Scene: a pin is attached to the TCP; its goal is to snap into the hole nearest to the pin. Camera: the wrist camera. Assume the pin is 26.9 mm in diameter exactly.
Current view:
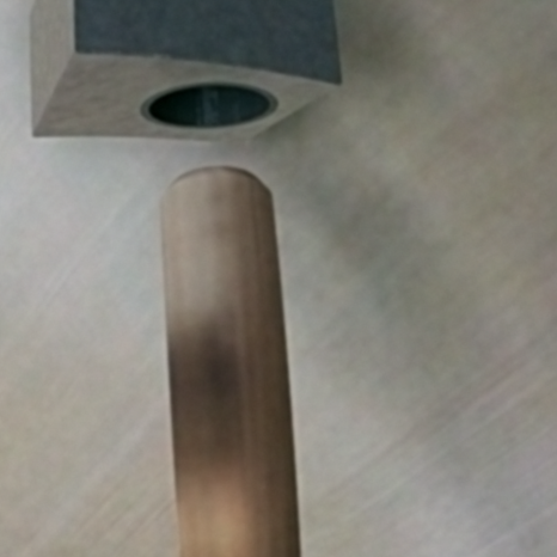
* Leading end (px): x=215, y=188
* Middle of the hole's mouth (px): x=209, y=107
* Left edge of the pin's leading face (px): x=165, y=192
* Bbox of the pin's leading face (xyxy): [165, 163, 265, 211]
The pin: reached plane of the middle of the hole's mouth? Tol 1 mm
No
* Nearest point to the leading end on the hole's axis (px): x=214, y=183
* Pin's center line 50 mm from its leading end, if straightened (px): x=226, y=385
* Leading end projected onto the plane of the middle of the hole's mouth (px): x=210, y=114
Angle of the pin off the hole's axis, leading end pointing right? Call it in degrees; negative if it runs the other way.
-1
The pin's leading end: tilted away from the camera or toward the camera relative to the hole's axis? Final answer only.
Away
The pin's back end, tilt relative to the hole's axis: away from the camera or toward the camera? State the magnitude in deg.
Toward, 16°
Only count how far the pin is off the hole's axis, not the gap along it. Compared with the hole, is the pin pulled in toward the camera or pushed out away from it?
Pushed out
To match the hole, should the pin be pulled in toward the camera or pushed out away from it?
Pulled in
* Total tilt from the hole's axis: 16°
